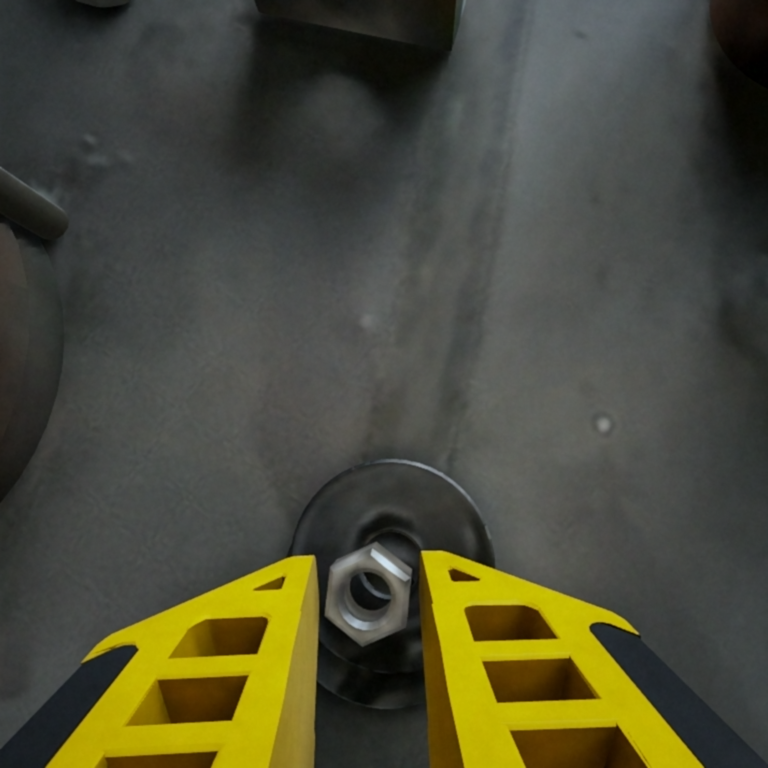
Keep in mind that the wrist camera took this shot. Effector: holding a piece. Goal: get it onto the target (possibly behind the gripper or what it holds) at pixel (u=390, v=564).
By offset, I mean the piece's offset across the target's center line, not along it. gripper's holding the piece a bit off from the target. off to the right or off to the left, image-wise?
to the left

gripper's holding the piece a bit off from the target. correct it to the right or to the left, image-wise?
to the right

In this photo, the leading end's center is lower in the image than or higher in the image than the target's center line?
lower

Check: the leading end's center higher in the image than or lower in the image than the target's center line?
lower

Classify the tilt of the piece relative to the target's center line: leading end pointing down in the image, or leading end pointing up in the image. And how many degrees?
up, 0.1°

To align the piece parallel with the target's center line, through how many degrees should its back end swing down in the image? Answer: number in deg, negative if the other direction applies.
-0.1

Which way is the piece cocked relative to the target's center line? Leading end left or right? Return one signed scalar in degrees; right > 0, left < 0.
1.8
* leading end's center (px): [371, 586]
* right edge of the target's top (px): [496, 565]
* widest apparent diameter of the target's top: 216 px
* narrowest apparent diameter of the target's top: 206 px
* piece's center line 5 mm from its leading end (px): [368, 594]
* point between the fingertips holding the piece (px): [368, 569]
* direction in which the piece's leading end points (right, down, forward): [0.10, 0.13, 0.99]

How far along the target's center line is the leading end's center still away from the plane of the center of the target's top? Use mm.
Unclear when looking along the axis: about 0 to 8 mm. A side view would settle it.
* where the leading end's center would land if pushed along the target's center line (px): [374, 580]
